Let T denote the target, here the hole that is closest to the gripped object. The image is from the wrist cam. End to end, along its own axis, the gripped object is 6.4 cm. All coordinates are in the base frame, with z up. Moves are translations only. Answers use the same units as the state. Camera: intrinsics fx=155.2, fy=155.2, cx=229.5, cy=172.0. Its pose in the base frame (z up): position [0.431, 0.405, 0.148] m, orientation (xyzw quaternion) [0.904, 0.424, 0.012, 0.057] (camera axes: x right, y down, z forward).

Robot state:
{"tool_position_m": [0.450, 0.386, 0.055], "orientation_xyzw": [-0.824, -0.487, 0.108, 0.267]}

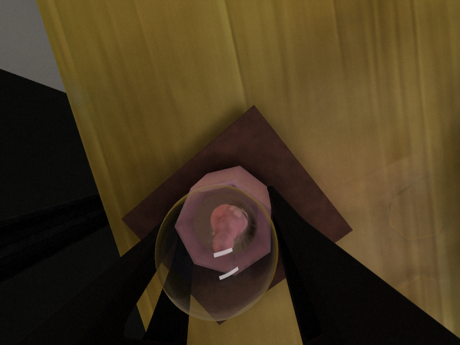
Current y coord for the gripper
0.386 m
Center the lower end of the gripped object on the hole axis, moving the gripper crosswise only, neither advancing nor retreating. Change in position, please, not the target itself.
[0.001, -0.002, 0.000]
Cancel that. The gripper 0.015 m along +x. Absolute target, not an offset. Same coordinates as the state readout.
[0.465, 0.386, 0.055]
